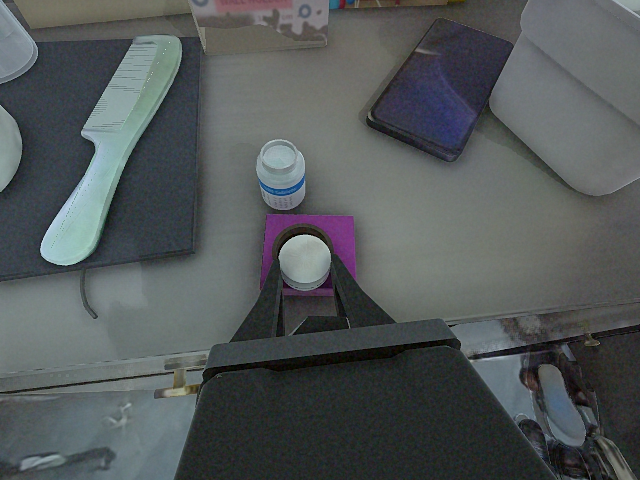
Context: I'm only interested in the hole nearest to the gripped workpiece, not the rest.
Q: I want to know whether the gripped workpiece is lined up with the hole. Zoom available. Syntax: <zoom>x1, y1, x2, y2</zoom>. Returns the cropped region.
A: <zoom>240, 210, 380, 350</zoom>
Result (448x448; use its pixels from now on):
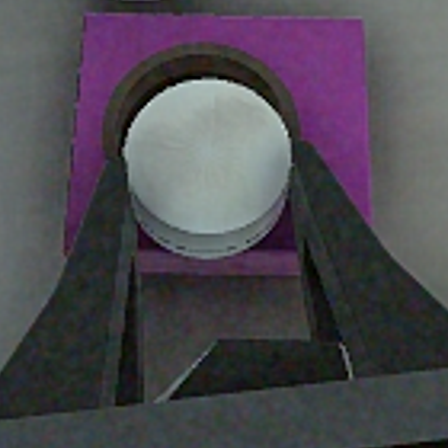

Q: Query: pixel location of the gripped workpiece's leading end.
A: [207, 179]

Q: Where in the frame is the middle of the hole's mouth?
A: [201, 129]

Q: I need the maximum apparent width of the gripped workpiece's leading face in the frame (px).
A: 162

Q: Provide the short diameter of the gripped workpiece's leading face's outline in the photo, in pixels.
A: 152

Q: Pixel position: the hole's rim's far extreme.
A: [197, 54]

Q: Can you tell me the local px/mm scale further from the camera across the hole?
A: 5.1

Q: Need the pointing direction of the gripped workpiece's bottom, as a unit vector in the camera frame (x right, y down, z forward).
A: [-0.06, 0.42, 0.91]

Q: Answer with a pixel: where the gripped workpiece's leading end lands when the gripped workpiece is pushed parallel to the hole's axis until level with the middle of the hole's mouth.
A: [207, 189]

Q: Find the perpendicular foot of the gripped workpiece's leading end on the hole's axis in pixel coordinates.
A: [200, 118]

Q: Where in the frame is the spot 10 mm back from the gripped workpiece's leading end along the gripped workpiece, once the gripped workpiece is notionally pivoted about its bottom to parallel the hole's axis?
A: [206, 157]

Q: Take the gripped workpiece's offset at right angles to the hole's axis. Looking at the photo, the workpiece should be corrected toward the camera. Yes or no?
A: No

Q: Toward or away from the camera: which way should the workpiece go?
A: Away from the camera
